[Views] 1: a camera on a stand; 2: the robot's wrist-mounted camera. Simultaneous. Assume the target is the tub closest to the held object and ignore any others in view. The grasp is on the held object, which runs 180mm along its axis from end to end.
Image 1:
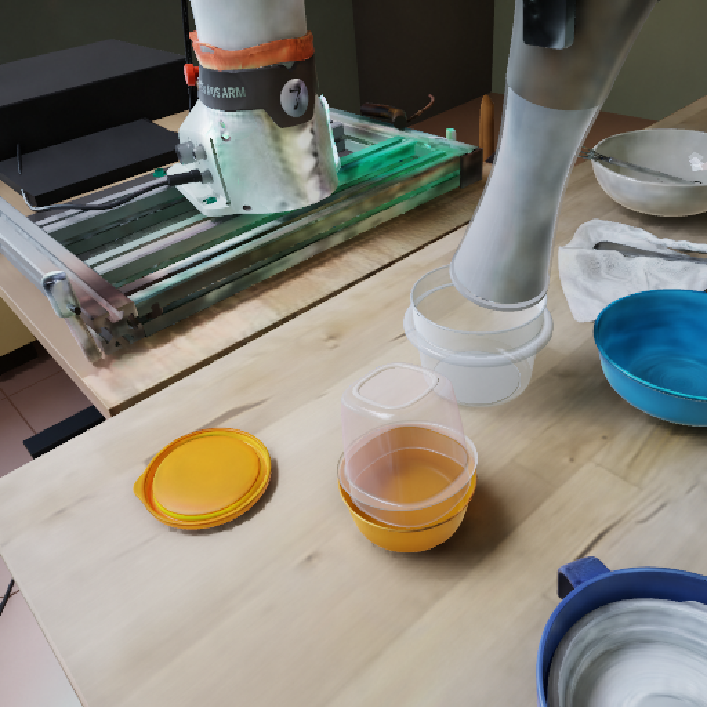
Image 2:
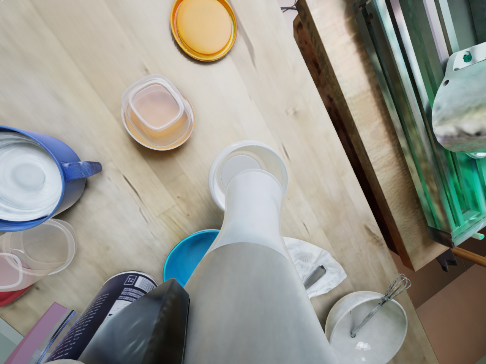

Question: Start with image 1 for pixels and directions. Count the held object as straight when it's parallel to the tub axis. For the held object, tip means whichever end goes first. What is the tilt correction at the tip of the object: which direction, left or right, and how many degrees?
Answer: Right, 10°

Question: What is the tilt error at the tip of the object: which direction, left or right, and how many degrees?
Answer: Left, 10°

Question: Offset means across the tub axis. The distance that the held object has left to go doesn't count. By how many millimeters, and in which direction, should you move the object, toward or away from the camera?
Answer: 4.0 mm toward the camera

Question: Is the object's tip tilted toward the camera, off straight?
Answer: No.

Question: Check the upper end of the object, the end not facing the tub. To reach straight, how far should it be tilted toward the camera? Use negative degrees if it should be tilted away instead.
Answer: -12°
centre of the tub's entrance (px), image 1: (477, 294)
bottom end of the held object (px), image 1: (498, 276)
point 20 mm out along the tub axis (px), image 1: (478, 266)
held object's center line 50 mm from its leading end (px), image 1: (517, 212)
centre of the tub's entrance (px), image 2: (252, 183)
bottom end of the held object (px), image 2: (253, 197)
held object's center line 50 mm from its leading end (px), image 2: (252, 216)
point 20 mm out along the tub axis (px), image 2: (256, 186)
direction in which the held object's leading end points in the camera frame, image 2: [0.08, -0.25, 0.96]
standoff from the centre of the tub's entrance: 11.1 mm
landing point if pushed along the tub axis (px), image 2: (251, 194)
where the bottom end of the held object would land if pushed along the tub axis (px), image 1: (497, 291)
